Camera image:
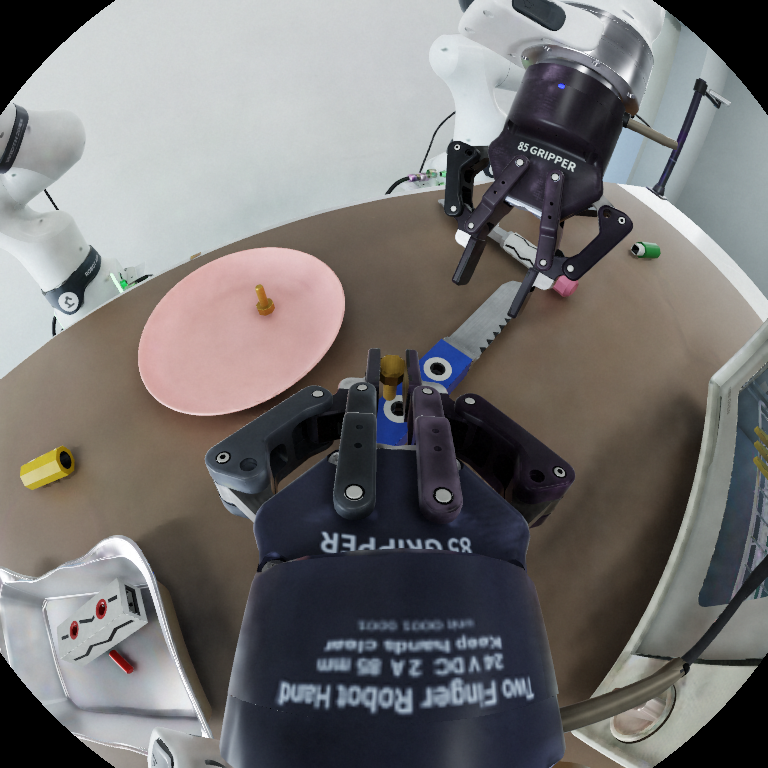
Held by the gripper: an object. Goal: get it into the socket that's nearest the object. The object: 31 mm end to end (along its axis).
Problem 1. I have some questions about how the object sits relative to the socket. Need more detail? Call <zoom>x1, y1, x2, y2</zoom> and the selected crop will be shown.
<zoom>350, 360, 450, 460</zoom>
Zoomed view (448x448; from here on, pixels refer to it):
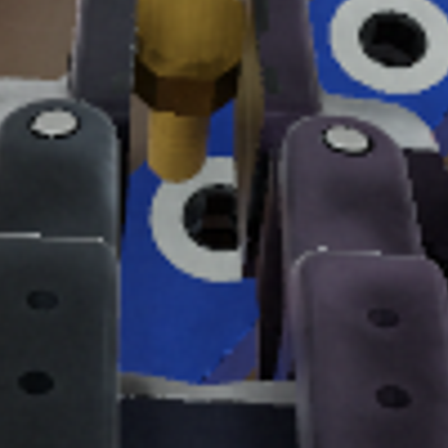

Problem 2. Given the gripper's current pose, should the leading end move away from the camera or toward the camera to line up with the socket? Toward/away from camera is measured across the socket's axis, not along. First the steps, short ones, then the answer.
Leading end at (175, 165), socket at (220, 217)
Gap along the axis ≈ 19.4 mm
Pushed straight in, it lands at (171, 230)
Its miss has a component of 17.4 px toward the camera
Scale that way ≈ 5.94 px/mm
Offset = 17.4 / 5.94 = 2.9 mm
So: Away

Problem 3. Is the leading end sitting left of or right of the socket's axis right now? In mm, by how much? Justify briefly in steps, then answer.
Leading end at (175, 165), socket at (220, 217)
Gap along the axis ≈ 19.4 mm
Pushed straight in, it lands at (171, 230)
Its miss has a component of 47.2 px left
Scale that way ≈ 6.71 px/mm
Offset = 47.2 / 6.71 = 7.0 mm
So: 7.0 mm left

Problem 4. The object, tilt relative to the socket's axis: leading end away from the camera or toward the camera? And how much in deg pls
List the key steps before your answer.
If it were straight, the object would be seen about 30° from end-on
It's seen about 35° from end-on
Its rear end leans 35 - 30 = 5° away from the camera, so its leading end points toward the camera
So: 5° toward

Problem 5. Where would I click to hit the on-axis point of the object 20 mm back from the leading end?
(184, 74)

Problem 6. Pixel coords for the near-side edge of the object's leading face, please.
(173, 187)

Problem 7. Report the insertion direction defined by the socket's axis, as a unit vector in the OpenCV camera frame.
[-0.02, 0.53, 0.85]

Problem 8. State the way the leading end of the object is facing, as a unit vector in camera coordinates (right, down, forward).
[-0.04, 0.61, 0.79]

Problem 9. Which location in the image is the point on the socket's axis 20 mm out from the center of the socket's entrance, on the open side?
(228, 149)

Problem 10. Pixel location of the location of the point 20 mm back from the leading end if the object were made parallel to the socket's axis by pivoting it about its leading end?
(181, 85)
